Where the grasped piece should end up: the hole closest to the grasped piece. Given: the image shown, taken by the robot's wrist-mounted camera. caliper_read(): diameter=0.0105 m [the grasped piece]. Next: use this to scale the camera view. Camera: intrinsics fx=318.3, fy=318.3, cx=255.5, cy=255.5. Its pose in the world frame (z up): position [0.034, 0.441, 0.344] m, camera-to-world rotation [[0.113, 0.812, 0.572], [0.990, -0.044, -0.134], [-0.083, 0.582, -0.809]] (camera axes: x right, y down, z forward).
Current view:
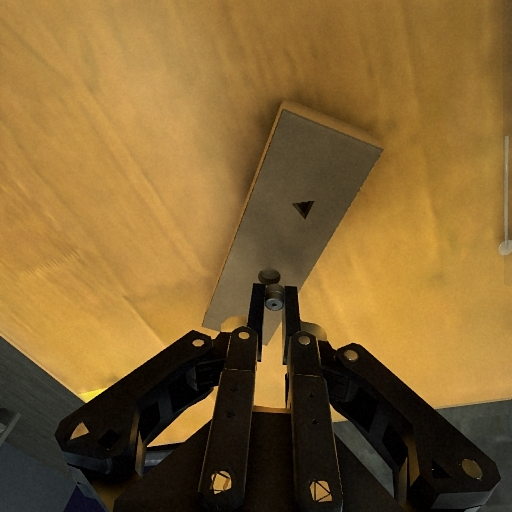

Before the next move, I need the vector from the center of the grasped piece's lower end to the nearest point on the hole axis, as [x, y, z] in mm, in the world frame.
[5.8, -4.7, 0.0]
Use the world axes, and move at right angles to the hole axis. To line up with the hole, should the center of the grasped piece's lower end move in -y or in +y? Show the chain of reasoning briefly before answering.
Move right ≈ -3.9 mm, along [0.13, 0.99, 0.00]
Move away from the camera ≈ 6.4 mm, along [0.99, -0.13, 0.00]
y: -3.9 × 0.99 + 6.4 × -0.13 = -4.7 mm
Final answer: -y
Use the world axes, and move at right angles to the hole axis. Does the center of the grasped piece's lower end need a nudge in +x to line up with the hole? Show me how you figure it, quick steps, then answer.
Move right ≈ -3.9 mm, along [0.13, 0.99, 0.00]
Move away from the camera ≈ 6.4 mm, along [0.99, -0.13, 0.00]
x: -3.9 × 0.13 + 6.4 × 0.99 = 5.8 mm
Final answer: yes
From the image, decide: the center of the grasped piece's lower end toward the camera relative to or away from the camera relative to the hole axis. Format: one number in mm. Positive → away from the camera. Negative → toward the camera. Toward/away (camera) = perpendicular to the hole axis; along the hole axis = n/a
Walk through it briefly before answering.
Leading end at (275, 289), hole at (269, 277)
Gap along the axis ≈ 18.4 mm
Pushed straight in, it lands at (276, 269)
Its miss has a component of 8.2 px toward the camera
Scale that way ≈ 1.28 px/mm
Offset = 8.2 / 1.28 = 6.4 mm
Final answer: -6.4
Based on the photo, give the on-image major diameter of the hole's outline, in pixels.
23 px
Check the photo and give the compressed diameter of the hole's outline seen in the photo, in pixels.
17 px
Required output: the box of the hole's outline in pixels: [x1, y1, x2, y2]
[258, 268, 280, 285]
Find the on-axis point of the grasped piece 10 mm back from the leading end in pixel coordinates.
(274, 303)
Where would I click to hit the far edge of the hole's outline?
(268, 285)
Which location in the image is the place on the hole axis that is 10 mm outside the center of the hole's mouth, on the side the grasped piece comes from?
(268, 288)
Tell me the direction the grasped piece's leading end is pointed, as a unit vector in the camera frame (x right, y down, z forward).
[0.09, -0.66, 0.75]
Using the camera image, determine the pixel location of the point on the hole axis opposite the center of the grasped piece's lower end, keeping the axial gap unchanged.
(267, 297)
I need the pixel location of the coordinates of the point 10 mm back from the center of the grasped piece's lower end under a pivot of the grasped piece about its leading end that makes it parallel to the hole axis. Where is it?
(274, 302)
